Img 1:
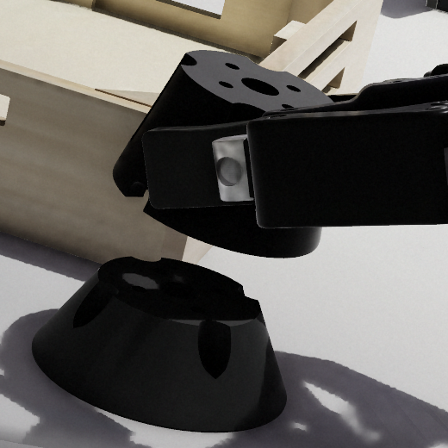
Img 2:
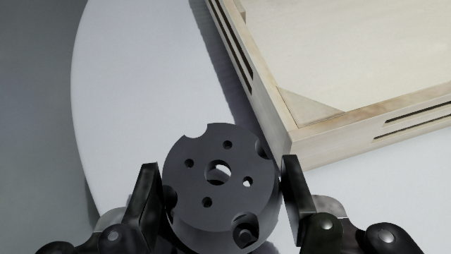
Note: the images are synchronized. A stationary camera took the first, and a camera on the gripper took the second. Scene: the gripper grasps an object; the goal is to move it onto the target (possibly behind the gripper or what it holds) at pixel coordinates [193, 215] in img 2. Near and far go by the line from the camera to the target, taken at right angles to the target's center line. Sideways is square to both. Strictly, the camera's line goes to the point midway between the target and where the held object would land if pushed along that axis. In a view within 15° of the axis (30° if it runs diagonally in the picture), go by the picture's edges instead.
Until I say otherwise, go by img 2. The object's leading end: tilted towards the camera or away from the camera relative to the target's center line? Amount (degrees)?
Away, 6°
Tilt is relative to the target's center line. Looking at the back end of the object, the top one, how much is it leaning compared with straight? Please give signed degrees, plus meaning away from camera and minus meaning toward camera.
-6°
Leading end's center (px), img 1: (216, 204)
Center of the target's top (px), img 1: (179, 290)
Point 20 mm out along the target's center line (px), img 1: (195, 225)
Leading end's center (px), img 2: (223, 194)
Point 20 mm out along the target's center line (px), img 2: (187, 204)
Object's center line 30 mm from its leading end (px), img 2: (219, 177)
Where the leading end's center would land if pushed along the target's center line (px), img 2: (226, 206)
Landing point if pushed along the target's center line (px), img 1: (200, 270)
